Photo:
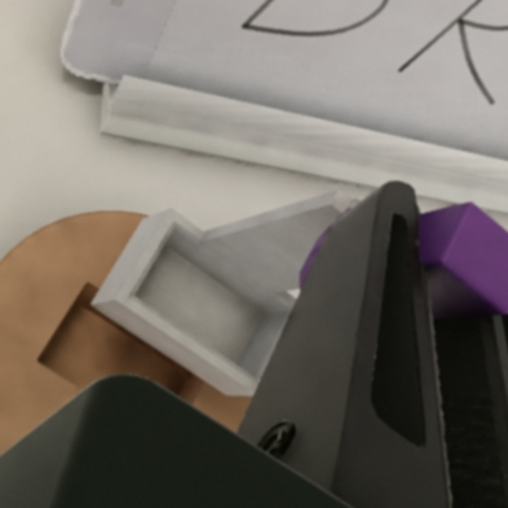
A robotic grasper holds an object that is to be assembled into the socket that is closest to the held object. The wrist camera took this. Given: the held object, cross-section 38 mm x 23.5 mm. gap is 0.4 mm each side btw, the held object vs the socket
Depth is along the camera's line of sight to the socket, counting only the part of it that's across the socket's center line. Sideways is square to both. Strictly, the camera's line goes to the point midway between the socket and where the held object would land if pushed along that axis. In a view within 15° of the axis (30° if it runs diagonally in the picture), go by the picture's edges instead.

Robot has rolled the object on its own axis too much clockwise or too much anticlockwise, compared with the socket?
anticlockwise
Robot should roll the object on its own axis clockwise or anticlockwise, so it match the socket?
clockwise
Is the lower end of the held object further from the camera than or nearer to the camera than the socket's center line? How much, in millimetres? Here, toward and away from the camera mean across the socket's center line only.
further, 5.2 mm
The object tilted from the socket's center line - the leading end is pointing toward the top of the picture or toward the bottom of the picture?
up
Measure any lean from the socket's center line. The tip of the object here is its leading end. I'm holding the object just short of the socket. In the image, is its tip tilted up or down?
Up
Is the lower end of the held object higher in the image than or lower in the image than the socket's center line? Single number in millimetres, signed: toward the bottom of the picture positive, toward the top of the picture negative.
-4.2
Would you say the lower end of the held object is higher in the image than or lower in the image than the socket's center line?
higher
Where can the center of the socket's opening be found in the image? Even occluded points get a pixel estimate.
[128, 362]
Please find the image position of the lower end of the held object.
[185, 307]
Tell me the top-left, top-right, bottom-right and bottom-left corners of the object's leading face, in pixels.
[143, 217], [273, 310], [227, 396], [89, 305]
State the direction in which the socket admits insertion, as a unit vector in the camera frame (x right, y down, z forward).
[-0.46, 0.27, 0.84]
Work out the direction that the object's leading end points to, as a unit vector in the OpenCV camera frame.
[-0.49, 0.11, 0.87]
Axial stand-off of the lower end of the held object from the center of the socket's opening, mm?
32.4 mm
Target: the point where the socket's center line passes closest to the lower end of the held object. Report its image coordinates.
[176, 335]
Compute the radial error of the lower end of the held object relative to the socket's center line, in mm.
6.7 mm
